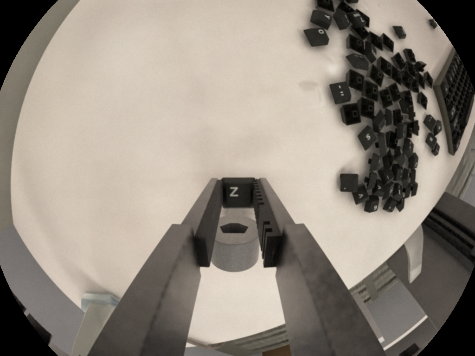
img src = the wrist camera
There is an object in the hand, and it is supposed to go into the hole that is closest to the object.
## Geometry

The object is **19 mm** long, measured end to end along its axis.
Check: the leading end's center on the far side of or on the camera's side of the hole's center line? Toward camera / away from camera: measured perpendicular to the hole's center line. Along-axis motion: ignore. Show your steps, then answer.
Leading end at [238, 209], hole at [234, 227]
Gap along the axis ≈ 18.9 mm
Pushed straight in, it lands at [238, 236]
Its miss has a component of 8.8 px towards the camera
Scale that way ≈ 0.88 px/mm
Offset = 8.8 / 0.88 = 10.0 mm
So: camera's side
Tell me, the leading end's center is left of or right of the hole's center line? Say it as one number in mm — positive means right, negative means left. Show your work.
Leading end at [238, 209], hole at [234, 227]
Gap along the axis ≈ 18.9 mm
Pushed straight in, it lands at [238, 236]
Its miss has a component of 4.3 px right
Scale that way ≈ 1.58 px/mm
Offset = 4.3 / 1.58 = 2.7 mm
So: 2.7
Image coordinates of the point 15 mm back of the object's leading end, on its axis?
[238, 184]
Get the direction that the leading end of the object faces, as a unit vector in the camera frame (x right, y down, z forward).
[0.01, 0.96, 0.29]
